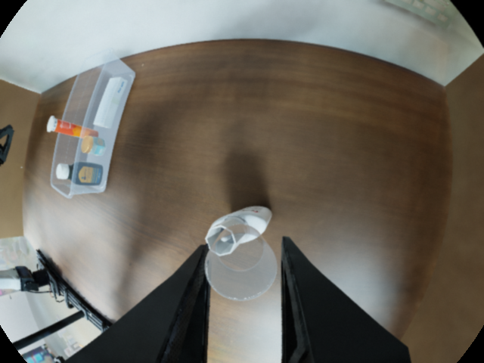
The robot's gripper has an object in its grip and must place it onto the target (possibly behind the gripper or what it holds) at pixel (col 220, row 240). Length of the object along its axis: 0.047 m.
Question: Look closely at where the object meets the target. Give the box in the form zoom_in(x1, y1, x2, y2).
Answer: zoom_in(150, 130, 340, 320)
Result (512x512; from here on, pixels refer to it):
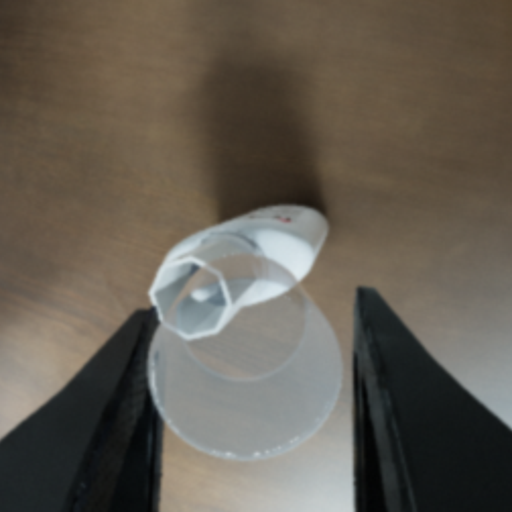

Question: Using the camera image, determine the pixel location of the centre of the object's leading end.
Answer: (243, 319)

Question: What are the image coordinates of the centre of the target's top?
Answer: (189, 298)

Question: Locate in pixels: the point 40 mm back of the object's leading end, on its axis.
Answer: (244, 364)

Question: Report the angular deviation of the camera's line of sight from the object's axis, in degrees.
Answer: 10.9°

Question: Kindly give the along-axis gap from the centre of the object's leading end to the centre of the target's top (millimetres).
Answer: 26 mm

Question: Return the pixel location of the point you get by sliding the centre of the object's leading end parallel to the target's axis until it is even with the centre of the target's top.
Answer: (264, 292)

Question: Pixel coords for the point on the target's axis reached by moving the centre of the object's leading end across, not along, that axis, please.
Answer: (155, 323)

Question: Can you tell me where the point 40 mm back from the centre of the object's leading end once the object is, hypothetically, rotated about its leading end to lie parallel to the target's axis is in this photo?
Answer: (187, 385)

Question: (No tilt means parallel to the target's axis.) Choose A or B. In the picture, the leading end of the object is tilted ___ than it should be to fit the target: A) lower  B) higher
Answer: A

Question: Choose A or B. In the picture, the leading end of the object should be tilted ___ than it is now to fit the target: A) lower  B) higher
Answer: B

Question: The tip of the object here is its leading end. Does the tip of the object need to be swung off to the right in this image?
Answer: Yes.

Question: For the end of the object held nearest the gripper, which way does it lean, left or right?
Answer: right

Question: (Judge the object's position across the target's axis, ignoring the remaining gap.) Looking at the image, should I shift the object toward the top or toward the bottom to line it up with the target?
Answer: Shift it toward the bottom of the image.

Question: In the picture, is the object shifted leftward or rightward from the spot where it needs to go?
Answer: It's shifted rightward.
